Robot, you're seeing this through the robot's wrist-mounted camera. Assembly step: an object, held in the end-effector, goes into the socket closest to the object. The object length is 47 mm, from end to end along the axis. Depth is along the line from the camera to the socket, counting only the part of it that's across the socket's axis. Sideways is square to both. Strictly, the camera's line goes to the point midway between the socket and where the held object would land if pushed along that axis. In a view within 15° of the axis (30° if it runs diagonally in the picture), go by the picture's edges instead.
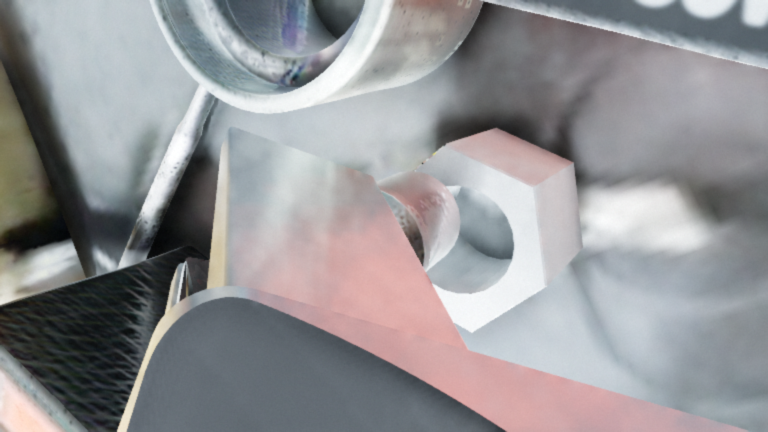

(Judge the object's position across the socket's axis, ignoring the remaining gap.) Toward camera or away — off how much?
1.0 mm away from the camera.
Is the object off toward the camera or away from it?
away
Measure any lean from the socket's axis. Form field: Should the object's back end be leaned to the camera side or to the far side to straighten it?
The back end should be leaned 4° to the far side.
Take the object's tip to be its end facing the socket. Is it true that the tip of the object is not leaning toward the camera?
Yes
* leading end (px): (412, 218)
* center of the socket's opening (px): (458, 240)
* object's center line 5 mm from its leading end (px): (403, 224)
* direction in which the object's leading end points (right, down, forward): [0.40, -0.20, 0.90]
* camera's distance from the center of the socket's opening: 15.4 cm
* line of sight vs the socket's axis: 26 degrees
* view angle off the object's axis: 25 degrees
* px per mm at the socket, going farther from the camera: 4.3
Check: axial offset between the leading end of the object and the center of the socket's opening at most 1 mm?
no
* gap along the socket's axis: 10.7 mm
